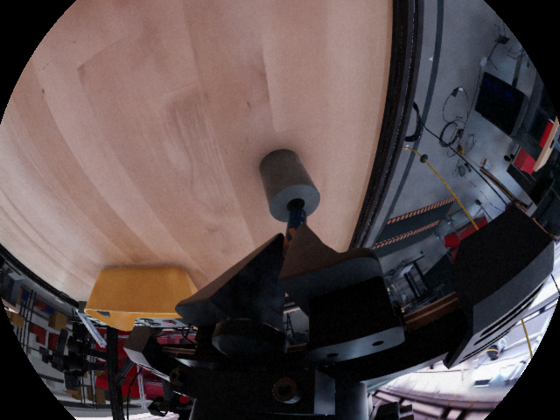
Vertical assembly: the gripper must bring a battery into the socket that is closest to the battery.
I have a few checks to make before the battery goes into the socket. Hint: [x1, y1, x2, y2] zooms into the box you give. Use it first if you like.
[240, 170, 340, 270]
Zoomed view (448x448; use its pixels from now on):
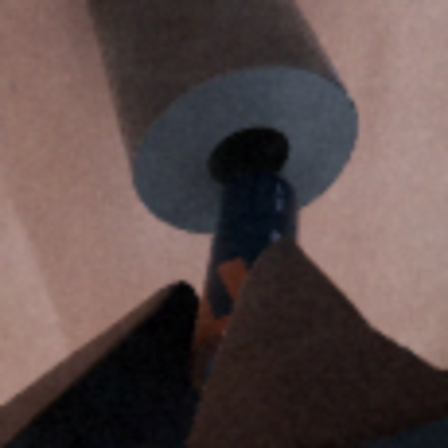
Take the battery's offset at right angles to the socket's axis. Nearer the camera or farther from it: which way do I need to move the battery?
Nearer the camera.
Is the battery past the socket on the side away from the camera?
Yes
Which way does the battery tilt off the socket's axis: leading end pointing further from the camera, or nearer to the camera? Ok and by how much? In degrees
27° further
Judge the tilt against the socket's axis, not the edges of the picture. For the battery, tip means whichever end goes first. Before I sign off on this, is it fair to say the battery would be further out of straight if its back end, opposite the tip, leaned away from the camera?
No
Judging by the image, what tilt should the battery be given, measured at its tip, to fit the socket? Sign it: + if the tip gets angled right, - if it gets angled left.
-12°
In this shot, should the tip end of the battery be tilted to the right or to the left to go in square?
It should be tilted to the left.
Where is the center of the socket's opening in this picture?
[249, 158]
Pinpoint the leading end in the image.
[259, 204]
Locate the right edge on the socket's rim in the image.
[289, 142]
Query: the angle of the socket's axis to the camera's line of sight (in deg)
49
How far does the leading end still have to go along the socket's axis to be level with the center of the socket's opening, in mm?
4.2 mm
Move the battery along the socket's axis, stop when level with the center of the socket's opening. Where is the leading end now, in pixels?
[252, 187]
